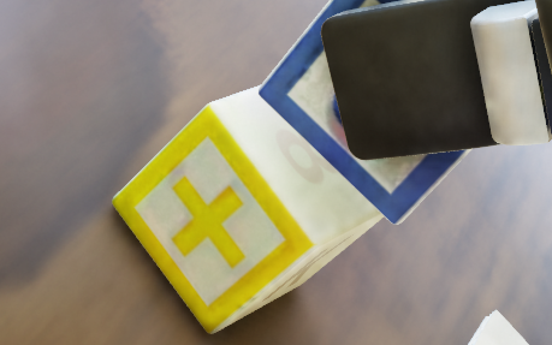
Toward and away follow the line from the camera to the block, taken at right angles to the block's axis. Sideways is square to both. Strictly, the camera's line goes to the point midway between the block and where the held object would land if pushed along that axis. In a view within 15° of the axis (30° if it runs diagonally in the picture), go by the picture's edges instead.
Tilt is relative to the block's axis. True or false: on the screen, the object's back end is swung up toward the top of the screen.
True
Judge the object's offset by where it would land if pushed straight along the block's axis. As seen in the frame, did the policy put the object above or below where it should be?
Below
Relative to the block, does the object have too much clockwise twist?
No.
